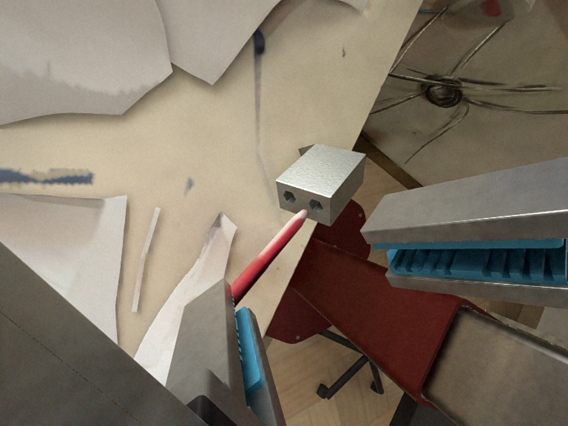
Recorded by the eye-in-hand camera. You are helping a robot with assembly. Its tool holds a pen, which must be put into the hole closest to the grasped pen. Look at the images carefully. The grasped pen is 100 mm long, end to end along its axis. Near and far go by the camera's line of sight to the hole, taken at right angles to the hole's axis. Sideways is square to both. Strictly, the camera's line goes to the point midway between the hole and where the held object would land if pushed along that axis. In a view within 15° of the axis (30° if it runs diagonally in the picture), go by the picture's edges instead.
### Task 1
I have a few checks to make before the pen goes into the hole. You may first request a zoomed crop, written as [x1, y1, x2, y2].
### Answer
[270, 160, 370, 260]
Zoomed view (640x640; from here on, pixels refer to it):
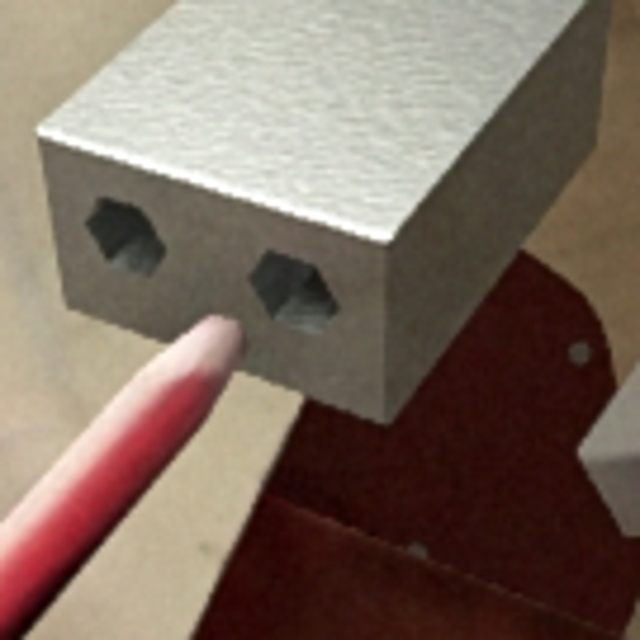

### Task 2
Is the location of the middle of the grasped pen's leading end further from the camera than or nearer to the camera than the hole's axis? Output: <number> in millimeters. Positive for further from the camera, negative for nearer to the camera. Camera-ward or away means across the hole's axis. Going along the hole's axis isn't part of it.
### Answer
6.6

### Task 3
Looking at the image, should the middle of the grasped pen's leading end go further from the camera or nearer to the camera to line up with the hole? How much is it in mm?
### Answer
6.6 mm nearer

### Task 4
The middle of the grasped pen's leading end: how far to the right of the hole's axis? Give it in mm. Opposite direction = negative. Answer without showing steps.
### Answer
-2.3
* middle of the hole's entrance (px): (292, 293)
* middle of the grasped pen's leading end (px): (239, 321)
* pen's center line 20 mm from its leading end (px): (136, 439)
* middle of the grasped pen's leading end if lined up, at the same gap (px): (282, 305)
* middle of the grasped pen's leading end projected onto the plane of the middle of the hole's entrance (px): (249, 309)
